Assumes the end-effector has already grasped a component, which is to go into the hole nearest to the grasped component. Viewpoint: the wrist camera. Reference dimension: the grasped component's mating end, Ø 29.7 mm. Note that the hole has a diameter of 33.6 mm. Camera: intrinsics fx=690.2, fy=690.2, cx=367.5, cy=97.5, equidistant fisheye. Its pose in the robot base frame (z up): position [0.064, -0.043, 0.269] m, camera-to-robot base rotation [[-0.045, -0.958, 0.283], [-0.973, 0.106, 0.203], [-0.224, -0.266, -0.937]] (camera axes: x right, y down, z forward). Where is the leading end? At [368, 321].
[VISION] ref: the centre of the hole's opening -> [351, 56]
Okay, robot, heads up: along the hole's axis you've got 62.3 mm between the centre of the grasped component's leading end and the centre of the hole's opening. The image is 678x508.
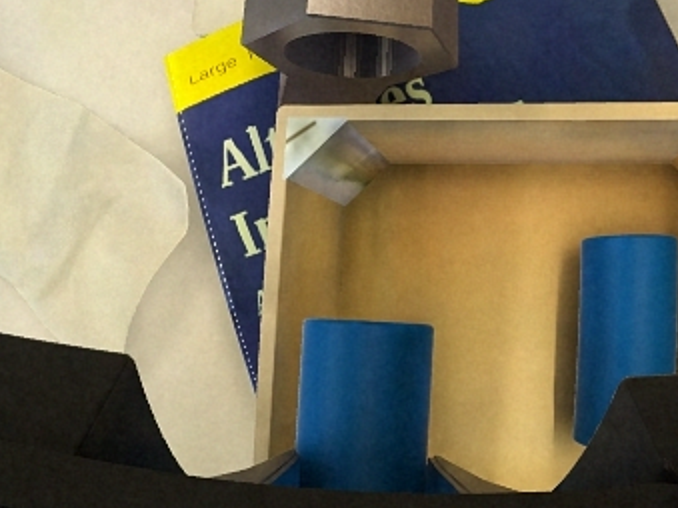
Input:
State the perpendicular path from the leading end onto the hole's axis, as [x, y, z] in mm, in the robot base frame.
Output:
[0.6, 6.8, 1.1]
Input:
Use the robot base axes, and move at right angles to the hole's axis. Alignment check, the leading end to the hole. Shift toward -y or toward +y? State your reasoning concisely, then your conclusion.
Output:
Move to the right ≈ -6.9 mm, along [-0.09, -0.97, -0.24]
Move away from the viewer ≈ 0.6 mm, along [0.02, 0.24, -0.97]
y: -6.9 × -0.97 + 0.6 × 0.24 = 6.8 mm
So: +y
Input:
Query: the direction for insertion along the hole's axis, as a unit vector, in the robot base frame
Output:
[1.00, -0.09, 0.00]
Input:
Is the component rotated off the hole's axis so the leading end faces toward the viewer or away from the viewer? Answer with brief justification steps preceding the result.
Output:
Leading end at [368, 321]
30 mm back along its center line: [361, 451]
If it were straight, that would be at [363, 449]
The difference has a component of 2.2 px toward the viewer
At about 1.04 px/mm, that's 2.2 / 1.04 = 2.1 mm
Its rear end leans asin(2.1 / 30) = 4° that way, so its leading end points away from the viewer
So: Away
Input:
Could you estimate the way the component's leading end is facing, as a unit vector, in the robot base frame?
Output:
[0.99, -0.08, -0.07]
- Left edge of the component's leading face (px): [303, 317]
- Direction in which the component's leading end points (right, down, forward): [0.05, -0.94, 0.33]
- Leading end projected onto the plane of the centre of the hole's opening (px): [380, 57]
